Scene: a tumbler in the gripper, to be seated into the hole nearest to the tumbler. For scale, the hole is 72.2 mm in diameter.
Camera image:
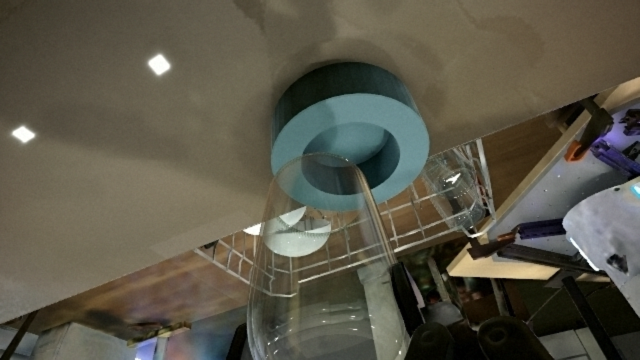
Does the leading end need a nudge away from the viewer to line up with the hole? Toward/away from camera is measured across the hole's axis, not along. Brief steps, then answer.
Leading end at [319, 196], hole at [350, 162]
Gap along the axis ≈ 31.6 mm
Pushed straight in, it lands at [315, 163]
Its miss has a component of 4.7 px toward the viewer
Scale that way ≈ 1.0 px/mm
Offset = 4.7 / 1.0 = 4.7 mm
Answer: Yes
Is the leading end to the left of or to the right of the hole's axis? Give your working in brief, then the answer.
Leading end at [319, 196], hole at [350, 162]
Gap along the axis ≈ 31.6 mm
Pushed straight in, it lands at [315, 163]
Its miss has a component of 34.8 px to the left
Scale that way ≈ 1.39 px/mm
Offset = 34.8 / 1.39 = 25.0 mm
Answer: Left
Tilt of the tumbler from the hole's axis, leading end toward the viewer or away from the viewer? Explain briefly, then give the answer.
If it were straight, the tumbler would be seen about 49° from end-on
It's seen about 34° from end-on
Its back end leans 49 - 34 = 15° toward the viewer, so its leading end points away from the viewer
Answer: Away
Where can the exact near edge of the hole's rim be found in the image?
[346, 122]
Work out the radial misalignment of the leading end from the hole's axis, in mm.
25.5 mm
